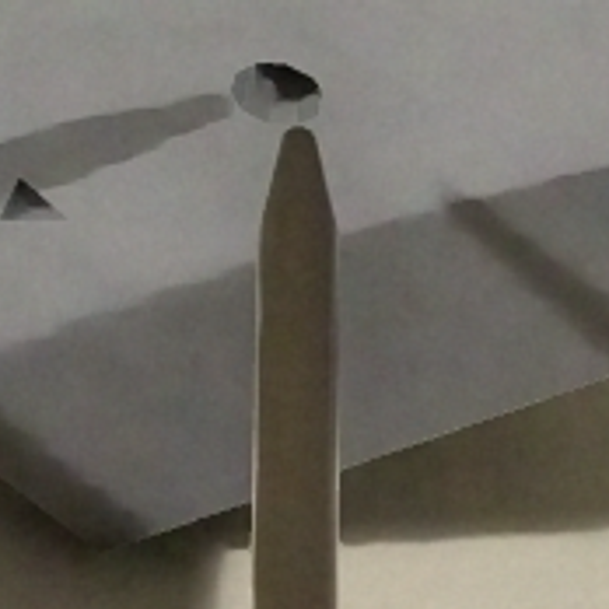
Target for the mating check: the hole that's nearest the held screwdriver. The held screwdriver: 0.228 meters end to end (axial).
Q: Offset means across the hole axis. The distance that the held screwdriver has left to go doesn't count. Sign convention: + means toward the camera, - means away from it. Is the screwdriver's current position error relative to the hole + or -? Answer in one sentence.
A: The error is +.

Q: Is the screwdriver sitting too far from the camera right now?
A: No

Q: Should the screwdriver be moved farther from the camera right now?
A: Yes

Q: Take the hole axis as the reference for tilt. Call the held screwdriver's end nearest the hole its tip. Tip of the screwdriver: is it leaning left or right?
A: Left.

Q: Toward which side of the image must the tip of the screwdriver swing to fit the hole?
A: Right

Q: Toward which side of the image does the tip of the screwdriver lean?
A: Left

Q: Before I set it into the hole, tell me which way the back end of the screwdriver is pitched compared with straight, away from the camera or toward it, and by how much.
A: Toward the camera by 11°

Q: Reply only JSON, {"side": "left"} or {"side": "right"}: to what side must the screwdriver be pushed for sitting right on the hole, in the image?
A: {"side": "left"}
